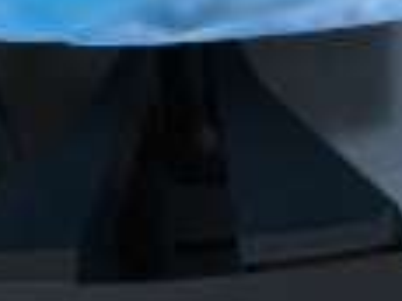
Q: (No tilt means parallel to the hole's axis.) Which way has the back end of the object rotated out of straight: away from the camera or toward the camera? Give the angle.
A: Away from the camera, 20°
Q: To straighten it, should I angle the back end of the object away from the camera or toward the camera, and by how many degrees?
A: Toward the camera, 20 degrees
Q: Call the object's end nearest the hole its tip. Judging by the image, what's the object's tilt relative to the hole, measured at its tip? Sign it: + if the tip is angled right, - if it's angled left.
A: -2°
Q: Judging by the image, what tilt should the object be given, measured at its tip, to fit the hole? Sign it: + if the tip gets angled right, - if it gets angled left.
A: 2°
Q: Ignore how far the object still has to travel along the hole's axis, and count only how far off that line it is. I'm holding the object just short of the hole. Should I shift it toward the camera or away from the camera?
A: I should shift it toward the camera.
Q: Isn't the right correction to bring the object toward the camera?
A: Yes
